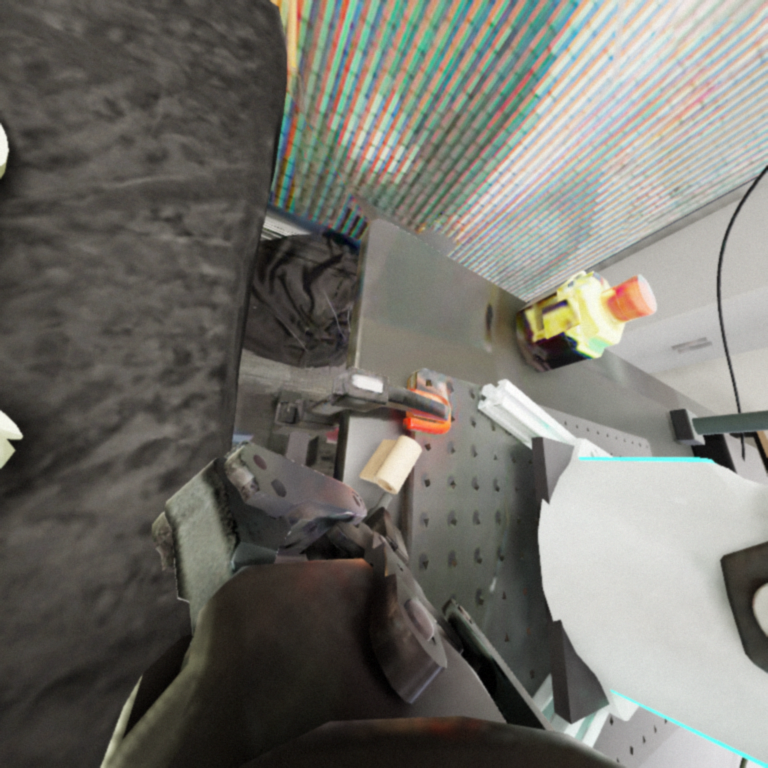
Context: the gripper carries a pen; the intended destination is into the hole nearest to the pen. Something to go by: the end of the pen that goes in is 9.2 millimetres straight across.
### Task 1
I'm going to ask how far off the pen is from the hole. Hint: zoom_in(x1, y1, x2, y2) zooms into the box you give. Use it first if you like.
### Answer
zoom_in(340, 440, 440, 540)
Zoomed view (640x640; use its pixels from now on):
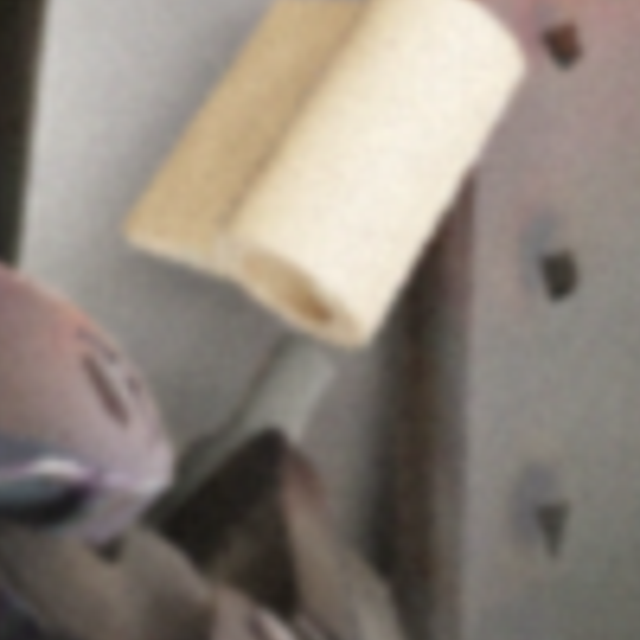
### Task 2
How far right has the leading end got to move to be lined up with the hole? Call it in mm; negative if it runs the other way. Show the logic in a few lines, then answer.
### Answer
Leading end at [305, 353], hole at [287, 290]
Gap along the axis ≈ 4.3 mm
Pushed straight in, it lands at [328, 313]
Its miss has a component of 47.3 px right
Scale that way ≈ 10.75 px/mm
Offset = 47.3 / 10.75 = 4.4 mm
Final answer: -4.4
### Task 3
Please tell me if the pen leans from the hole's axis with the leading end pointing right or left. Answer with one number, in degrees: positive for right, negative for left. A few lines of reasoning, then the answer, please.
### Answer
Leading end at [305, 353]
10 mm back along its center line: [249, 448]
If it were straight, that would be at [247, 450]
The difference has a component of 1.2 px right
At about 11.42 px/mm, that's 1.2 / 11.42 = 0.1 mm
Its tail end leans asin(0.1 / 10) = 1° that way, so its leading end points left
Final answer: -1
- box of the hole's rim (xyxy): [242, 257, 332, 323]
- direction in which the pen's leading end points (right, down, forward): [0.50, -0.61, 0.61]
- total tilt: 6 degrees
